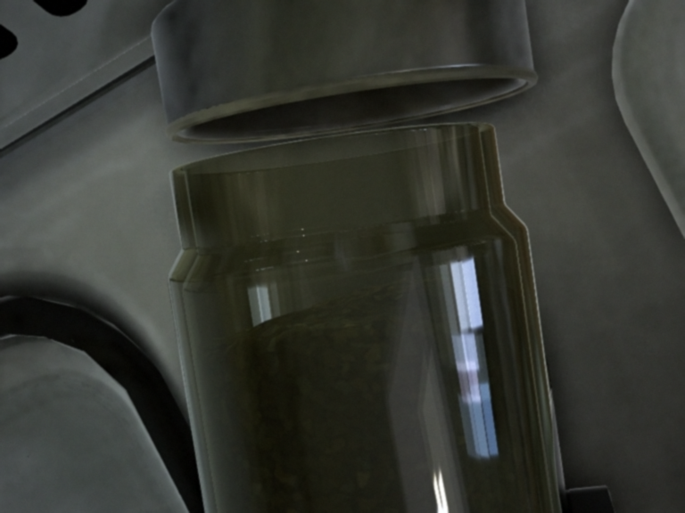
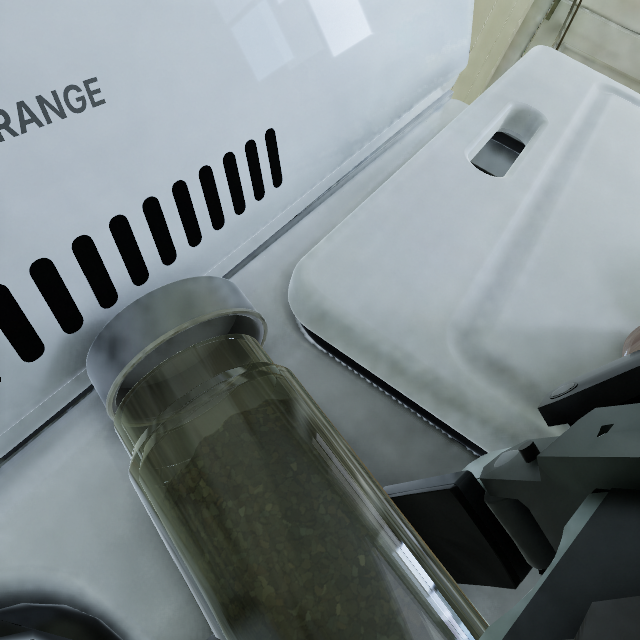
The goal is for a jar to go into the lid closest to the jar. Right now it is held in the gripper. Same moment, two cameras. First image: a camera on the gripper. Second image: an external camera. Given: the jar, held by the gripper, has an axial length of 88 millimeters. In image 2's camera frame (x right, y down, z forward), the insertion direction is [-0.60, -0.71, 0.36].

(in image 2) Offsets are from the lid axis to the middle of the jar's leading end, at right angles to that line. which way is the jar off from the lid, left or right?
left
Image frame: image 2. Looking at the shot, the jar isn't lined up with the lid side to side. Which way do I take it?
Right
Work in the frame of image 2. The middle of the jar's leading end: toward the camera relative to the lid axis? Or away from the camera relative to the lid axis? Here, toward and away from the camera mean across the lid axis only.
toward
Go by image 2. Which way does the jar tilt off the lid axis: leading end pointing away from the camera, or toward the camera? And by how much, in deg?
away, 1°
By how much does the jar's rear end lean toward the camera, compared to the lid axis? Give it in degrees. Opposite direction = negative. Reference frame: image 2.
1
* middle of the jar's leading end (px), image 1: (331, 149)
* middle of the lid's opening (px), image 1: (349, 113)
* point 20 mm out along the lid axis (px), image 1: (373, 270)
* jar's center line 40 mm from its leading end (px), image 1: (377, 459)
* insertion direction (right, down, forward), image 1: [-0.15, -0.99, -0.07]
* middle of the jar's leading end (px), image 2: (192, 387)
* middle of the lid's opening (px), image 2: (194, 371)
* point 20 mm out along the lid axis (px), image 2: (235, 432)
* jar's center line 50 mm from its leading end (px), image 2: (308, 563)
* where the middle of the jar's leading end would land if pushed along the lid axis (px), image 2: (184, 375)
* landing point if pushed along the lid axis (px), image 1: (326, 116)
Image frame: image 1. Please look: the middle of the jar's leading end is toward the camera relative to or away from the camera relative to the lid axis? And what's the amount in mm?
0 mm
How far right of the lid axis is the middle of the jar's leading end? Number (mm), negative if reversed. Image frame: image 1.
-3
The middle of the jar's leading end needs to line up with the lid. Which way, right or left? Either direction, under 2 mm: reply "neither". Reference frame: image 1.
right
